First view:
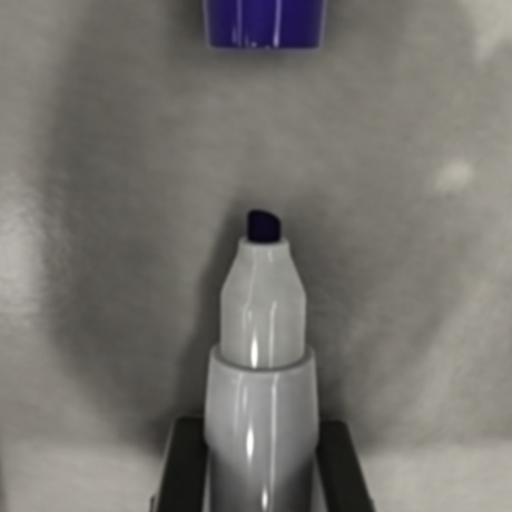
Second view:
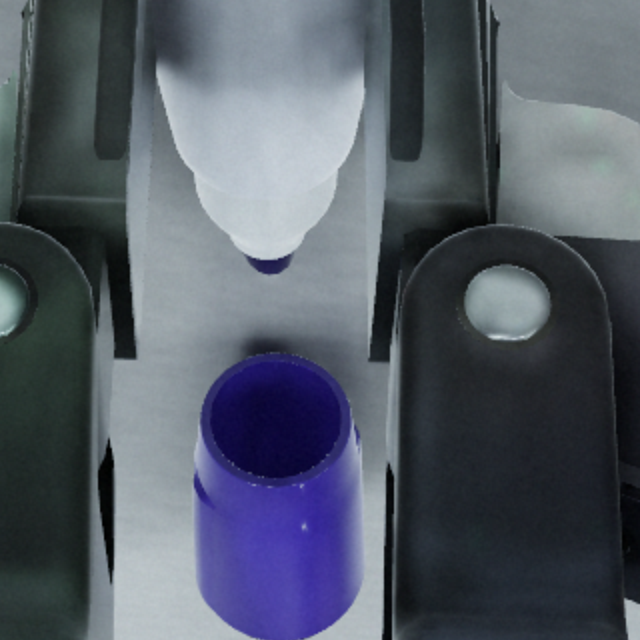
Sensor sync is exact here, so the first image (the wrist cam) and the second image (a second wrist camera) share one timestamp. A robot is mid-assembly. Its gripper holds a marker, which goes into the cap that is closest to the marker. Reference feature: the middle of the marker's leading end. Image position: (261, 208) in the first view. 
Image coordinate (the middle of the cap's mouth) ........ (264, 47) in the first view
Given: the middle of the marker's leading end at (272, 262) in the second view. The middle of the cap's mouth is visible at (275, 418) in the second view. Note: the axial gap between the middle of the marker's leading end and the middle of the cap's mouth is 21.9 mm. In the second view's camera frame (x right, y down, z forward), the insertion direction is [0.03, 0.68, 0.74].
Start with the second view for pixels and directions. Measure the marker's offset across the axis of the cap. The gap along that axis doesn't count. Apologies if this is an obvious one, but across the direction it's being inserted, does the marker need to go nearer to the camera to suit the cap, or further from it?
nearer

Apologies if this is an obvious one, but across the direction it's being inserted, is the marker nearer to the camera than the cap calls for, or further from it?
further

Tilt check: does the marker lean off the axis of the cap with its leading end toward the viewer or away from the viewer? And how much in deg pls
4° away

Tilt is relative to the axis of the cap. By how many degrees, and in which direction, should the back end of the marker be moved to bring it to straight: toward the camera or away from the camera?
4°, away from the camera

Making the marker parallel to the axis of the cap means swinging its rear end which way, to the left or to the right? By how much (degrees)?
0°
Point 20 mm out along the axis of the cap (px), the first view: (262, 200)
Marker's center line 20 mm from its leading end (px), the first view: (259, 343)
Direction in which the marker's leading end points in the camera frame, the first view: [0.01, -1.00, -0.09]
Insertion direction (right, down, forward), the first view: [0.01, -0.99, -0.16]
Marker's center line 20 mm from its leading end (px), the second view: (269, 142)
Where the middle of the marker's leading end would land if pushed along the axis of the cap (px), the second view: (276, 388)
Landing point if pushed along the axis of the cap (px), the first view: (263, 47)
